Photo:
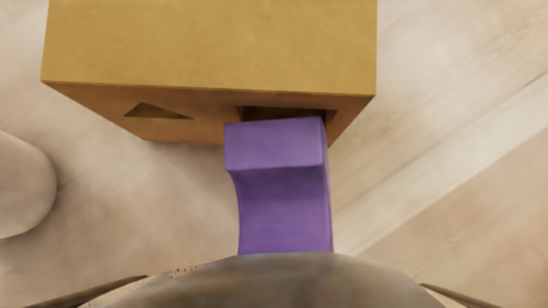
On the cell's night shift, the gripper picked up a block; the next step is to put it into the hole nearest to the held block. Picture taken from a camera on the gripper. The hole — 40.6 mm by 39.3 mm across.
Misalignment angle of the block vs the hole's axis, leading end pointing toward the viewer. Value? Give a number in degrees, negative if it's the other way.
-1.4

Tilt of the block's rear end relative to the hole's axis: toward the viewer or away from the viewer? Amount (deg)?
Toward, 1.4°

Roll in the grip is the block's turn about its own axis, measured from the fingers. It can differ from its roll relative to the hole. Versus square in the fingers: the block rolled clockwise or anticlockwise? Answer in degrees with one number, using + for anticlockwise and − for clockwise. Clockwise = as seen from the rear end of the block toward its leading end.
9.0

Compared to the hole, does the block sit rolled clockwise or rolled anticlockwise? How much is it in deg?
Anticlockwise, 10.1°

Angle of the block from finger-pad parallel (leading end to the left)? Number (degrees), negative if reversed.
3.5

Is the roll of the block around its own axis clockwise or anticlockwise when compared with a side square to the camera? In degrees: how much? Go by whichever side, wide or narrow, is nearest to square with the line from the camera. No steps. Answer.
Anticlockwise, 8.5°
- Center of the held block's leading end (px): (279, 129)
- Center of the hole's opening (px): (285, 118)
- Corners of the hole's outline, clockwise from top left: (235, 105), (338, 109), (325, 129), (242, 126)
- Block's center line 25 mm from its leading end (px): (281, 188)

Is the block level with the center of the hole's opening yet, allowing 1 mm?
No
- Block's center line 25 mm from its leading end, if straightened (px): (276, 189)
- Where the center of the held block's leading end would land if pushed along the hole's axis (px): (279, 117)
